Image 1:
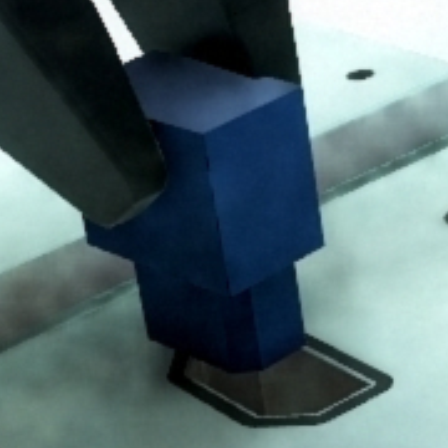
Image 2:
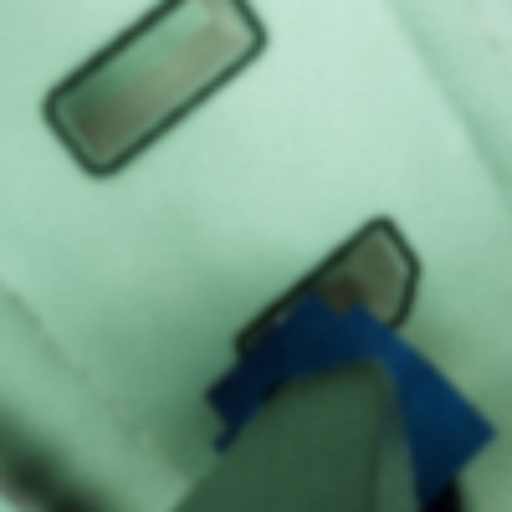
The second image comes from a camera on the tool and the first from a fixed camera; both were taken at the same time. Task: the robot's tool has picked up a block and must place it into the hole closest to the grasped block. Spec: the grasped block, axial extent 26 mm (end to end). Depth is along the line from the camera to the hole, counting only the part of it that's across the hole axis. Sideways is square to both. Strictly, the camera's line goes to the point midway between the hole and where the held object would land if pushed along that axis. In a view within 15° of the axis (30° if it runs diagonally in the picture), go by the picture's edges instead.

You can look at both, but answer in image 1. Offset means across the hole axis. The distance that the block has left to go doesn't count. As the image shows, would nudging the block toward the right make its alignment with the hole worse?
No
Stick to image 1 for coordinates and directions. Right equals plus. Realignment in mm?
3.9 mm
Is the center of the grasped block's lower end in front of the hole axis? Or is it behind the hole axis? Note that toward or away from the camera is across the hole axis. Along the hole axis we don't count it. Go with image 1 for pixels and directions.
behind
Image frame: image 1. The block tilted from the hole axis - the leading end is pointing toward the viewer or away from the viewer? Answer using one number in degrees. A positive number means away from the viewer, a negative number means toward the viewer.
-0.5
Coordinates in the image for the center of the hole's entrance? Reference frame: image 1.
(266, 372)
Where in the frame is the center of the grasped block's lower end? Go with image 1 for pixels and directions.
(219, 338)
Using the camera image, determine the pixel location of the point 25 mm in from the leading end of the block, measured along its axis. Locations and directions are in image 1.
(178, 100)
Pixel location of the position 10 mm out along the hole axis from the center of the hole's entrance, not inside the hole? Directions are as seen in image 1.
(250, 278)
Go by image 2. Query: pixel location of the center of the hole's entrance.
(337, 316)
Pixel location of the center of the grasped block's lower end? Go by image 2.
(277, 362)
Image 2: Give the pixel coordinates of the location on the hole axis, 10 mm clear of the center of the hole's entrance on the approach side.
(380, 354)
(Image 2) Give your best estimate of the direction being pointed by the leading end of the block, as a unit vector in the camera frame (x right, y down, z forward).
[-0.36, -0.16, 0.92]
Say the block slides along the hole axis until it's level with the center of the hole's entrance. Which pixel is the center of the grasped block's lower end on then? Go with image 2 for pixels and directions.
(276, 361)
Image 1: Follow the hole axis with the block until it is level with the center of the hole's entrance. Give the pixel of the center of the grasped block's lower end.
(219, 340)
